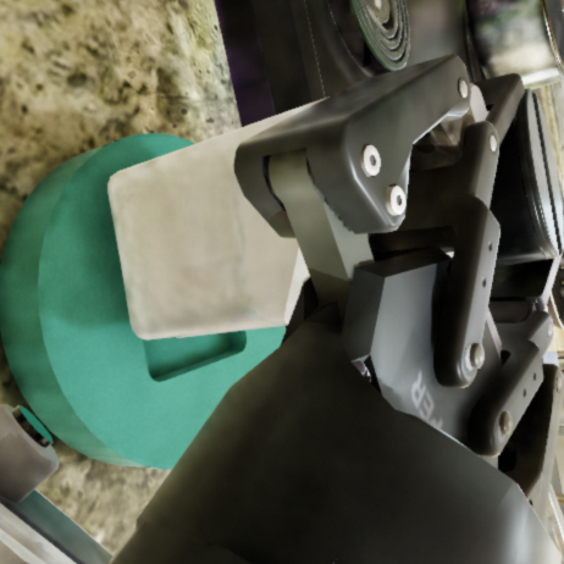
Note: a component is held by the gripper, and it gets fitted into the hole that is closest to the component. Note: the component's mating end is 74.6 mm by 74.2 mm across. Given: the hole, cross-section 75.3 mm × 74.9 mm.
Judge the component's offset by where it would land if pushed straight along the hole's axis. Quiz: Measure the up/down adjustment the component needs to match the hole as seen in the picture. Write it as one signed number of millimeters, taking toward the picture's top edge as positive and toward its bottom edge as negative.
-22.3 mm

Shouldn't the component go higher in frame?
No

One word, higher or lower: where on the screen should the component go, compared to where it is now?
lower

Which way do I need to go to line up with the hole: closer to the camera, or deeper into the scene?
Deeper into the scene.
